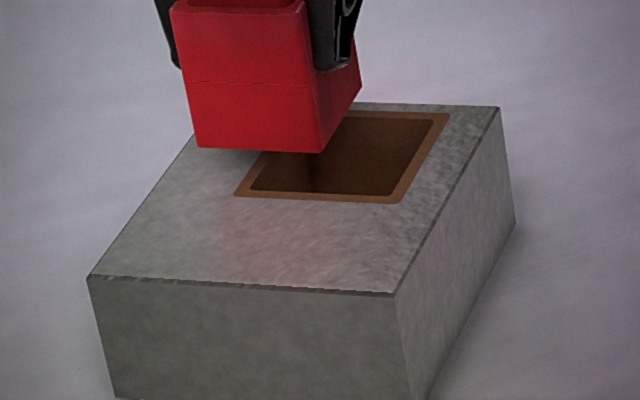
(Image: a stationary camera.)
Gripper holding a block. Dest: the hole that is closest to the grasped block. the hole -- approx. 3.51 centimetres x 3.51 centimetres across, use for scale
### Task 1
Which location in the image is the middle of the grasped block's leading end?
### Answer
[280, 115]
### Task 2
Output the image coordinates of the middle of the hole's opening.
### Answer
[343, 154]
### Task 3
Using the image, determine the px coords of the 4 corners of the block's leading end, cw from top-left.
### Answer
[242, 79], [363, 84], [321, 153], [195, 147]
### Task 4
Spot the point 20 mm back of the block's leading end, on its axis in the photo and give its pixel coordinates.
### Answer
[266, 41]
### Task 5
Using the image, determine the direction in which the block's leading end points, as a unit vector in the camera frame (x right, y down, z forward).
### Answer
[0.15, 0.84, 0.52]
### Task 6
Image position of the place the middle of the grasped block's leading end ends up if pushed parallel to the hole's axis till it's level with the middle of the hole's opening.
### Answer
[286, 144]
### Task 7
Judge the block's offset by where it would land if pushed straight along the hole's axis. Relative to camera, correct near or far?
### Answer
Near
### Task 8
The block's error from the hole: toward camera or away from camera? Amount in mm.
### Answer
Away from camera, 9.8 mm.
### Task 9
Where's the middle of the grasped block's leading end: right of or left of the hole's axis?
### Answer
left
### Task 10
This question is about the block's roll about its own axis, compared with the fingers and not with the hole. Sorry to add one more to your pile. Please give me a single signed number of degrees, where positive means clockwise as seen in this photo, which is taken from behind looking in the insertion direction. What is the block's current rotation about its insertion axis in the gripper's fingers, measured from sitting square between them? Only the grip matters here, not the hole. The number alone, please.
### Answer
1.9
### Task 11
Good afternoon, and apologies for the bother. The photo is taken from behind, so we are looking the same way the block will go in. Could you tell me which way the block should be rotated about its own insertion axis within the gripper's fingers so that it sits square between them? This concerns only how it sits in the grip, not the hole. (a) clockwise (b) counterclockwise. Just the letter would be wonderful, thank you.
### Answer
b
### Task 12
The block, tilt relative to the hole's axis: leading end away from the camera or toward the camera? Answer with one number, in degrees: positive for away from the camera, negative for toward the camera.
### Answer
1.2
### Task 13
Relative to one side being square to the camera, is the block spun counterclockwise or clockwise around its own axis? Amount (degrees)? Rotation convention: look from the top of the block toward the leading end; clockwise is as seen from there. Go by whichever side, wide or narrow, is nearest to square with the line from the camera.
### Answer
25.3° clockwise
